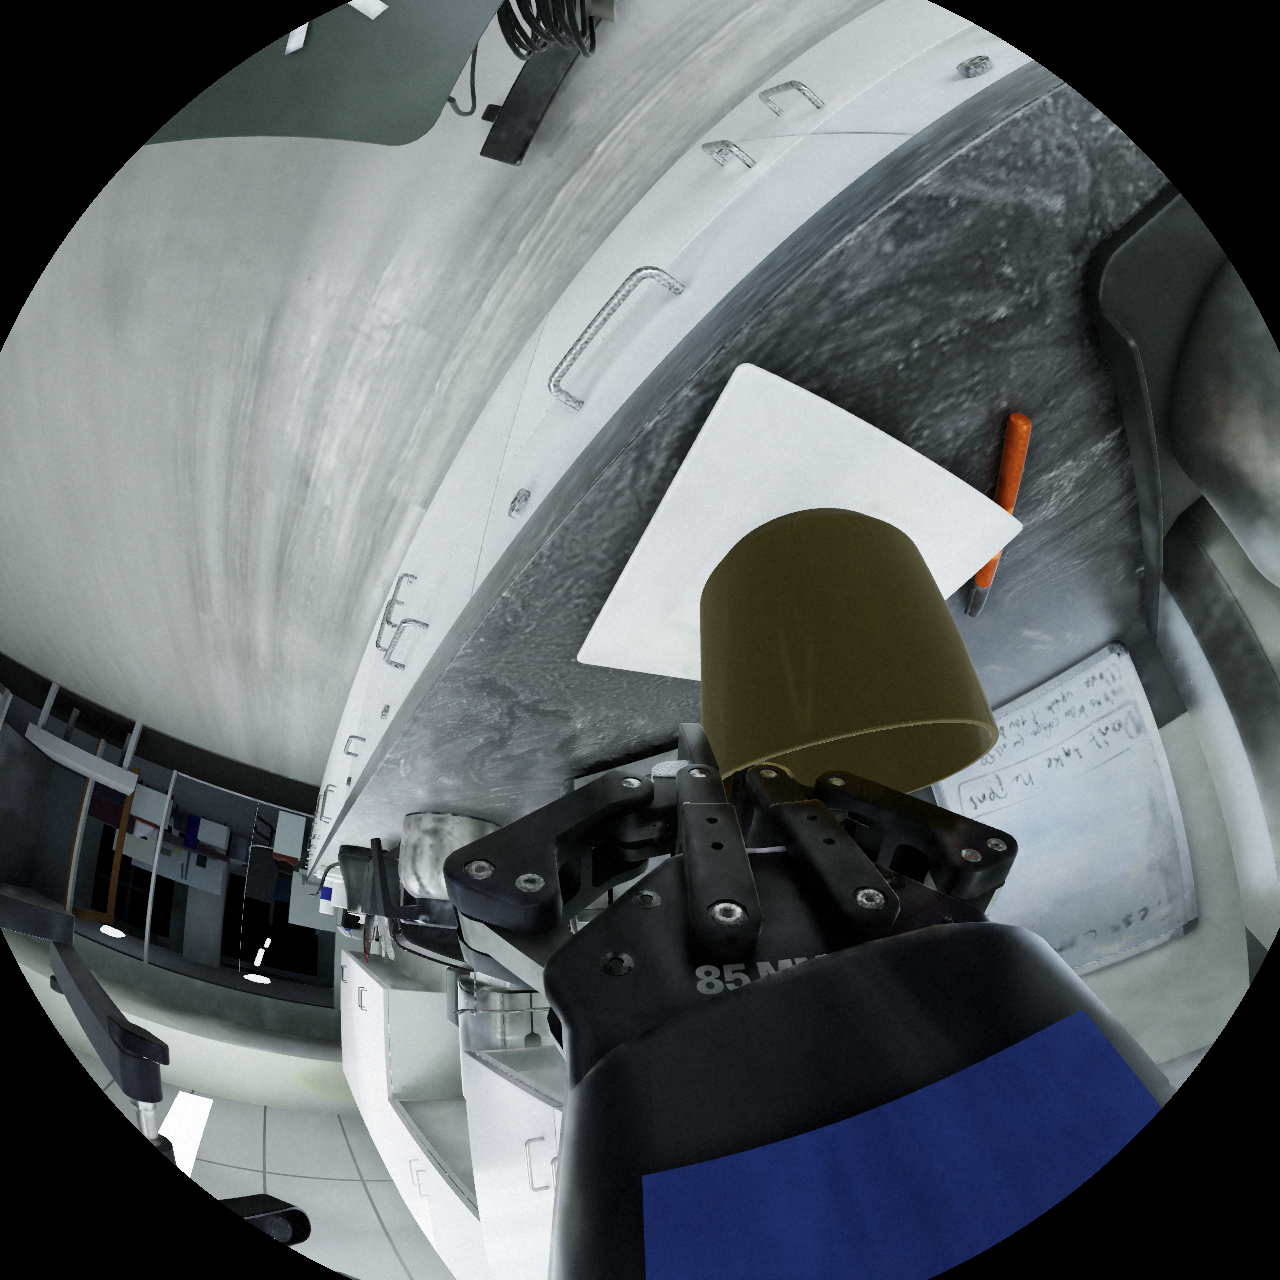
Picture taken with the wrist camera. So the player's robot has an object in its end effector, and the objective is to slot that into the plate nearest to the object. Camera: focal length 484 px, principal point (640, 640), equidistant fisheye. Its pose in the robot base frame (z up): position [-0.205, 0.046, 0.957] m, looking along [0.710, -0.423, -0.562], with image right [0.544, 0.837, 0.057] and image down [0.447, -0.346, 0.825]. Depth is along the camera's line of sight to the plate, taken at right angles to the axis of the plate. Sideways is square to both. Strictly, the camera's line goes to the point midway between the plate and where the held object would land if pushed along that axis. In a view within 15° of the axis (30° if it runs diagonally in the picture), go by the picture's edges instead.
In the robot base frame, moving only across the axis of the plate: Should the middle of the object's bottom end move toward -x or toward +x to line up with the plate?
+x
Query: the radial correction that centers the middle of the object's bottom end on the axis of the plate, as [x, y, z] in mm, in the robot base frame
[26.6, -3.3, 0.0]
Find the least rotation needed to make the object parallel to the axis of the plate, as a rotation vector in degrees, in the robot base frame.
[-3, 0, 0]
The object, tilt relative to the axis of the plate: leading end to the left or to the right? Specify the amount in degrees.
3° right
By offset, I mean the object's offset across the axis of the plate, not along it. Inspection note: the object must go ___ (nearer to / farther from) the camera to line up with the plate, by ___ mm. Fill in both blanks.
Farther from, 26.8 mm
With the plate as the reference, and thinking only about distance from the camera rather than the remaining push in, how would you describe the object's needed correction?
Further from the camera
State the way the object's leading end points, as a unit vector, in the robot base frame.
[0.00, 0.06, -1.00]
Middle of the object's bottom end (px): (807, 573)
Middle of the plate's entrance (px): (810, 588)
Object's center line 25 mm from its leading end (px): (820, 620)
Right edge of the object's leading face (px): (894, 548)
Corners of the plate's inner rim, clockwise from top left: (762, 371), (1016, 531), (824, 690), (591, 652)
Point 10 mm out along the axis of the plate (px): (816, 604)
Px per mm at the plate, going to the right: 2.0
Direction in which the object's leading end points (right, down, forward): [-0.01, -0.84, 0.53]
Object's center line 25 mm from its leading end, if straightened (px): (823, 619)
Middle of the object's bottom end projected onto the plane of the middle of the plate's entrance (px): (801, 555)
